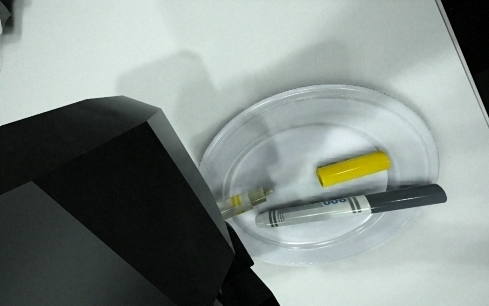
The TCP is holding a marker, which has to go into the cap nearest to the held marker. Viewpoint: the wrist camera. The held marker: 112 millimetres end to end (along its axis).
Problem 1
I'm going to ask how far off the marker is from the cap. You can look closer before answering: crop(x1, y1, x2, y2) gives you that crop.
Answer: crop(200, 100, 360, 260)
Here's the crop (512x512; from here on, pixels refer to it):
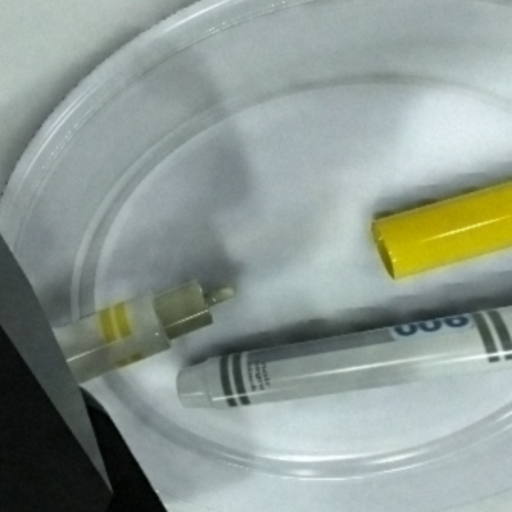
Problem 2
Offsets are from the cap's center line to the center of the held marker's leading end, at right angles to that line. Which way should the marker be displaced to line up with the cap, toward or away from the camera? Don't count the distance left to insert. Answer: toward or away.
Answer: away
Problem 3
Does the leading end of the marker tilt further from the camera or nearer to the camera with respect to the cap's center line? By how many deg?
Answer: 7° further
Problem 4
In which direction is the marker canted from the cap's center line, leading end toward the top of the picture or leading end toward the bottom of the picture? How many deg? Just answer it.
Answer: 5° up
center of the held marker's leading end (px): (235, 289)
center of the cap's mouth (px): (382, 250)
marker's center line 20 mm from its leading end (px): (158, 319)
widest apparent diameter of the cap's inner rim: 60 px
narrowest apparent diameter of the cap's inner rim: 9 px
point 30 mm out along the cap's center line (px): (260, 284)
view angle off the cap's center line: 82°
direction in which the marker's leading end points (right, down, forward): [0.92, -0.38, -0.05]
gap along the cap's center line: 35.4 mm
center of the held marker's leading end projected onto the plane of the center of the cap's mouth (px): (386, 246)
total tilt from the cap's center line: 9°
